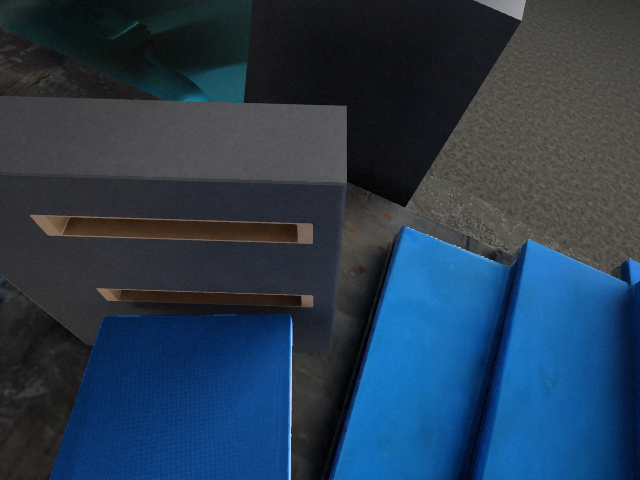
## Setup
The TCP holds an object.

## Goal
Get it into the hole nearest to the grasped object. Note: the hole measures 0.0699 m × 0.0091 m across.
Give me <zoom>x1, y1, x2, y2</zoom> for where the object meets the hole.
<zoom>40, 140, 380, 480</zoom>
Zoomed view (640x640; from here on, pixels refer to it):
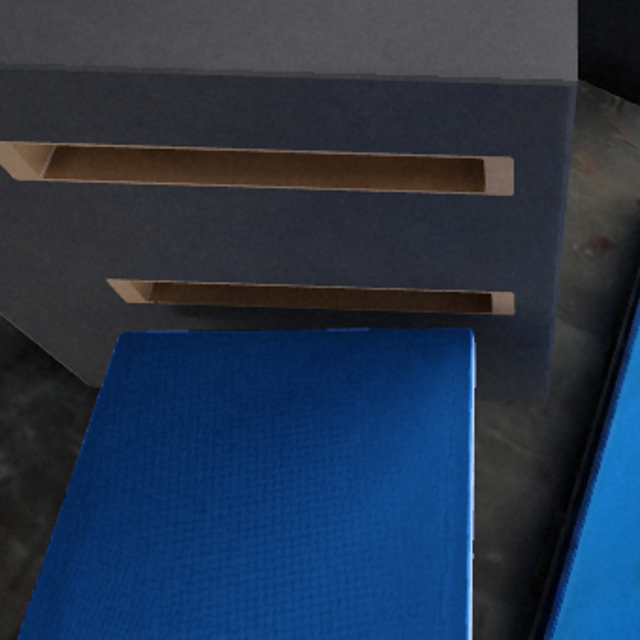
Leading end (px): x=303, y=333
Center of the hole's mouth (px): x=314, y=297
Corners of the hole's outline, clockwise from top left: x=128, y=281, x=491, y=293, x=493, y=313, x=146, y=301
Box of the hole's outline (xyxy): [128, 281, 493, 313]
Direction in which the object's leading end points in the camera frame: [0.01, -0.83, 0.55]
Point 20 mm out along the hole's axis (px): x=295, y=396
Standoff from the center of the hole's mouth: 6.2 mm
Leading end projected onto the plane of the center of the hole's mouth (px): x=308, y=304
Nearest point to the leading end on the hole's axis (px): x=309, y=326
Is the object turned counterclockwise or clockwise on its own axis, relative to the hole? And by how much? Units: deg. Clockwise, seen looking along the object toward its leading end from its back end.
0.7° counterclockwise
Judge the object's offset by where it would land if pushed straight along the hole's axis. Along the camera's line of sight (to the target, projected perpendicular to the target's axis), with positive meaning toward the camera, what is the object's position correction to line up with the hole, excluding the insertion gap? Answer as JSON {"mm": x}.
{"mm": 3.5}
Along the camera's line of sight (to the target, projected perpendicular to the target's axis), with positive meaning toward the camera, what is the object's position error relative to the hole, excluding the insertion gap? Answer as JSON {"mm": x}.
{"mm": -3.5}
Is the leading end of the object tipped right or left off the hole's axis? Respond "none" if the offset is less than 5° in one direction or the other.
none
